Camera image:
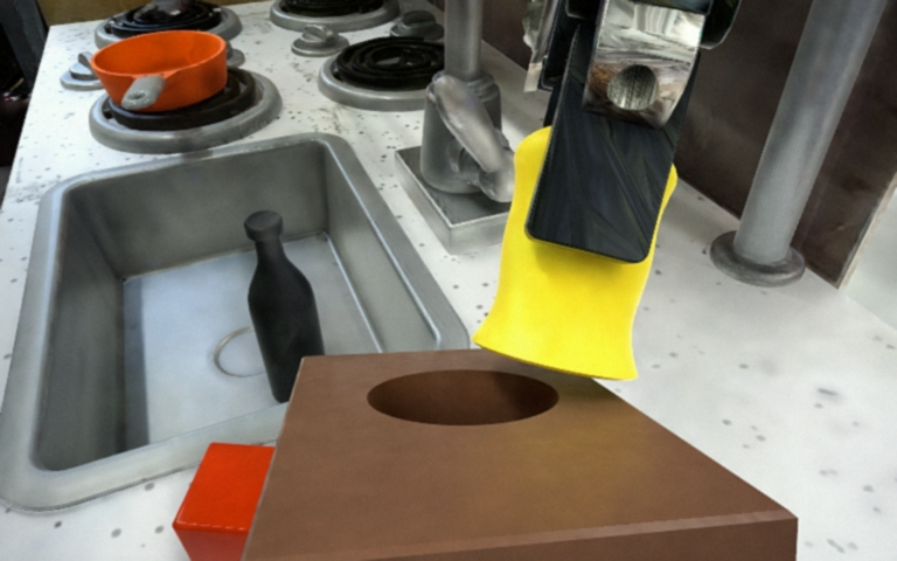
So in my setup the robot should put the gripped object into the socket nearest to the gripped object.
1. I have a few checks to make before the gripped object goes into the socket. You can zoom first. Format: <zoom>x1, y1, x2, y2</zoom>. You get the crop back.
<zoom>260, 21, 800, 561</zoom>
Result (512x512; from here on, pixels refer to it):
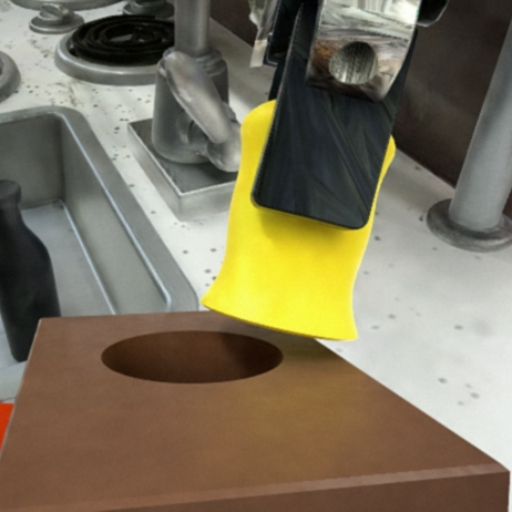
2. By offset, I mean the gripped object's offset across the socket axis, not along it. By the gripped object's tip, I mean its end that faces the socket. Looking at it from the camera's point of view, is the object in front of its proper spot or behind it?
behind
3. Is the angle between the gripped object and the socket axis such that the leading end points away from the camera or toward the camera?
Toward
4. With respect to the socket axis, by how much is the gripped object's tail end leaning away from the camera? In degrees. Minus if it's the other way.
5
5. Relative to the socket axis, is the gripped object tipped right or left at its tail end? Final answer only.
Right
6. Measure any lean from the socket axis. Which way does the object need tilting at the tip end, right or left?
Right
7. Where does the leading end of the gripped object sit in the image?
[276, 320]
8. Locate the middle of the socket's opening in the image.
[191, 353]
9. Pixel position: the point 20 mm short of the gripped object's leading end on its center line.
[296, 230]
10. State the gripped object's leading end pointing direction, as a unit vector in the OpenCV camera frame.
[-0.21, 0.98, 0.03]
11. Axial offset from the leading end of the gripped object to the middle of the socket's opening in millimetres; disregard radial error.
5 mm
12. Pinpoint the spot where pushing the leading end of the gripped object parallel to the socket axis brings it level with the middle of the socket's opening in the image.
[276, 343]
